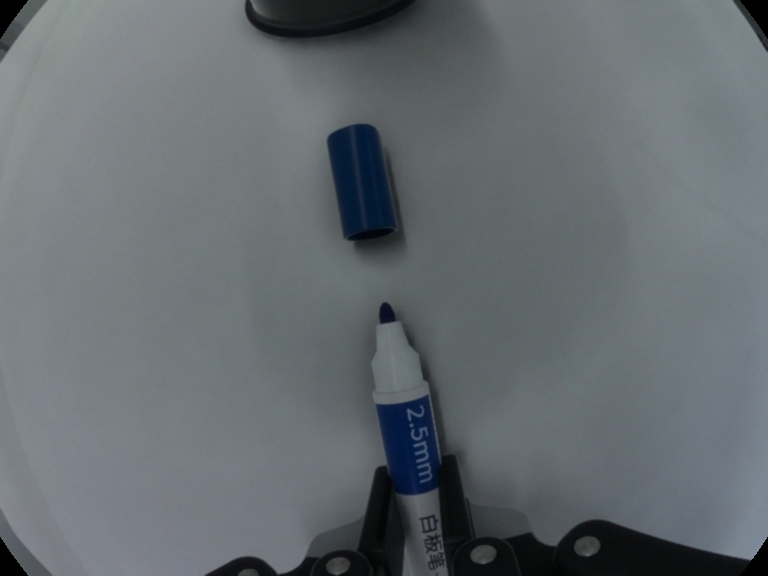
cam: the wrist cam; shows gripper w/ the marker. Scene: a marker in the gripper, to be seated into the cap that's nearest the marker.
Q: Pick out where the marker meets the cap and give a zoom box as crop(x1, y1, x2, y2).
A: crop(250, 170, 470, 390)
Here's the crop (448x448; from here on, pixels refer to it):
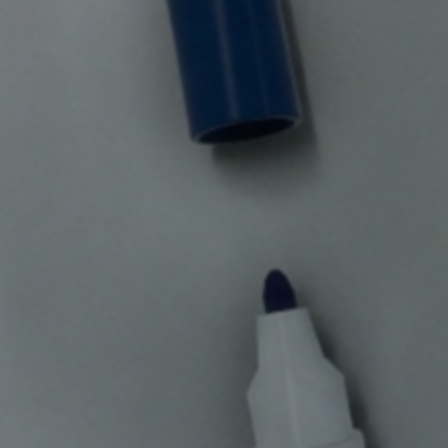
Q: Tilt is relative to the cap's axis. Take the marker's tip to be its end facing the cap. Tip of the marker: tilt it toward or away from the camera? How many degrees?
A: Toward, 7°
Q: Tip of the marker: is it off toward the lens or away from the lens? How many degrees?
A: Away from the lens, 7°
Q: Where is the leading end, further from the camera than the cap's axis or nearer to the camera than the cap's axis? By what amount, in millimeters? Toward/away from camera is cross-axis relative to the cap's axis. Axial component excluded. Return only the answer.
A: nearer, 1.9 mm
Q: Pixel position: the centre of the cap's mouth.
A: (246, 131)
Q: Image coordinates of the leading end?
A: (273, 269)
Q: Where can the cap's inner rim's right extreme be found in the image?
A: (294, 123)
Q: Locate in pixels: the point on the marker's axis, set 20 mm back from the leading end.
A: (300, 412)
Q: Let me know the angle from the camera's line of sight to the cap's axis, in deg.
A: 79°
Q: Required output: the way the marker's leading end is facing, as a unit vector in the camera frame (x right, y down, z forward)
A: [-0.18, -0.97, 0.15]
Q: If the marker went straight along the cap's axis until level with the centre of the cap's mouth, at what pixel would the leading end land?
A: (248, 128)
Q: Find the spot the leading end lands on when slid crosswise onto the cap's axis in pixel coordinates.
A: (271, 269)
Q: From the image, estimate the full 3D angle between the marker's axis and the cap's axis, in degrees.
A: 7°
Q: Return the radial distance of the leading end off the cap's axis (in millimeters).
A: 1.9 mm
